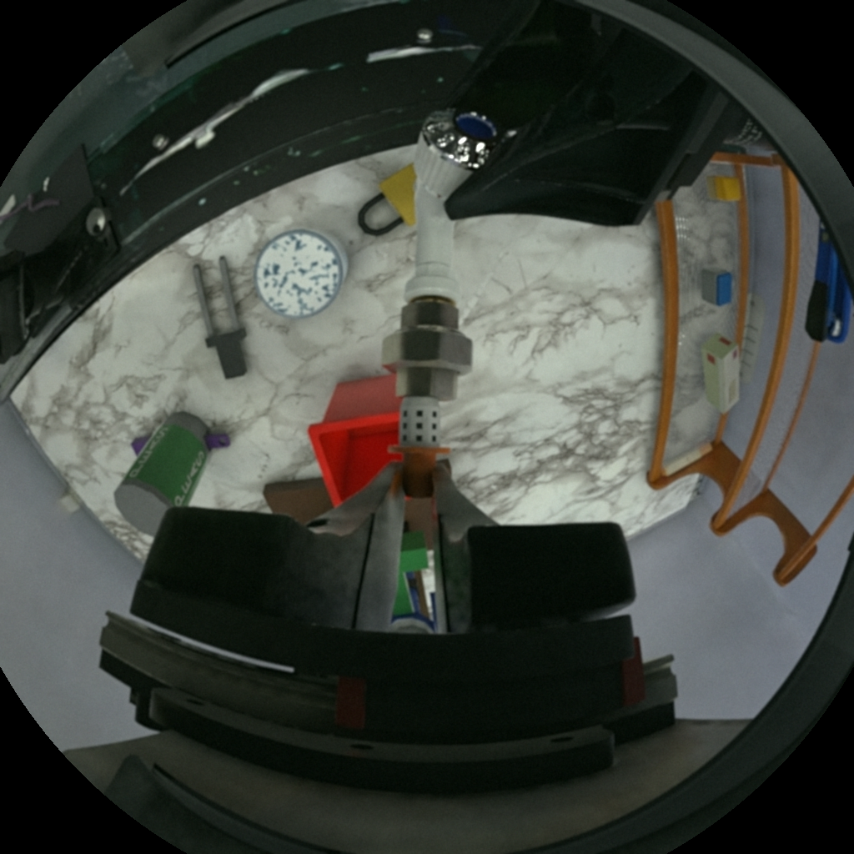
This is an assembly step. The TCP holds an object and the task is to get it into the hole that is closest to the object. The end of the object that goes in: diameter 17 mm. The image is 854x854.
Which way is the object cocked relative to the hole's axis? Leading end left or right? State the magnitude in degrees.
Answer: Left, 1°

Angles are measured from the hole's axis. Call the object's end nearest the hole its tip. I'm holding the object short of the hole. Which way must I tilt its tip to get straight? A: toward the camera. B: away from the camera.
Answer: A

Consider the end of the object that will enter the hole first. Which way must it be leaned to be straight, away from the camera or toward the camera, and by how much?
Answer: Toward the camera, 3°

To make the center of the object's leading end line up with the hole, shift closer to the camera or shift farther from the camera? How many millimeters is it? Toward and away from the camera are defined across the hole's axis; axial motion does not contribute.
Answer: Unclear from this view: somewhere between 7.0 mm closer and 18.0 mm farther. A closer look or another angle would help.

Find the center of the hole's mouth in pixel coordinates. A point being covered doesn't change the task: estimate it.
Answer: [426, 399]

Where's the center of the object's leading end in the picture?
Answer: [420, 398]

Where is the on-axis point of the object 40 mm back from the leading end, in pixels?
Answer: [418, 492]

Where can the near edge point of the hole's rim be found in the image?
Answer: [427, 397]

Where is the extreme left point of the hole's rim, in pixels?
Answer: [405, 398]

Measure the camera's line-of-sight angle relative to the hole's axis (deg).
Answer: 86°

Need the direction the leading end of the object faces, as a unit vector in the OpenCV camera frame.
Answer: [0.02, -1.00, 0.05]

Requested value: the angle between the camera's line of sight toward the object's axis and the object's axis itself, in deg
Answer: 83°

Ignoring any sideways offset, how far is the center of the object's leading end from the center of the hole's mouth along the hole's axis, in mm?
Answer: 0.4 mm

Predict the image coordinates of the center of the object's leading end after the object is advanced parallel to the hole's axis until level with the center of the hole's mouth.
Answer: [420, 397]
